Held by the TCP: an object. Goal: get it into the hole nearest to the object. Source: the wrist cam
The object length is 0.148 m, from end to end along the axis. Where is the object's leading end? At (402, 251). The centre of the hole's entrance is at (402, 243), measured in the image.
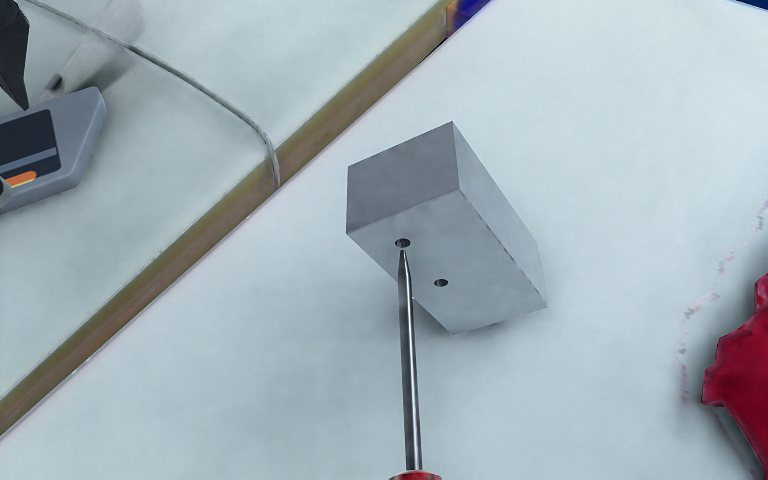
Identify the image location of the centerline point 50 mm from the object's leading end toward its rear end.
(410, 390)
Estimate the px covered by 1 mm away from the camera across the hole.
1.8
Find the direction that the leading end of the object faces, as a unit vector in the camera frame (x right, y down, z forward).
[-0.03, -0.83, 0.56]
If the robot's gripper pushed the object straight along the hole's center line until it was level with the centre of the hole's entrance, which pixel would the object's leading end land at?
(402, 244)
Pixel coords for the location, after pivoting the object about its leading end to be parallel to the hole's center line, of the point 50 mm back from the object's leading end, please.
(407, 386)
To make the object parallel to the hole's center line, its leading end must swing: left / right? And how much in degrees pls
right, 1°
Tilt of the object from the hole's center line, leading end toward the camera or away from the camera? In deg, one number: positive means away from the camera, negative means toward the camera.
-3
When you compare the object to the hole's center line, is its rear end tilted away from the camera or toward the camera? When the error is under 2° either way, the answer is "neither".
away
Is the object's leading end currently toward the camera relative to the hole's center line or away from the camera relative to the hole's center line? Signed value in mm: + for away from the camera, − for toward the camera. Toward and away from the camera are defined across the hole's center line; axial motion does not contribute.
1
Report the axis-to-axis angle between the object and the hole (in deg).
3°
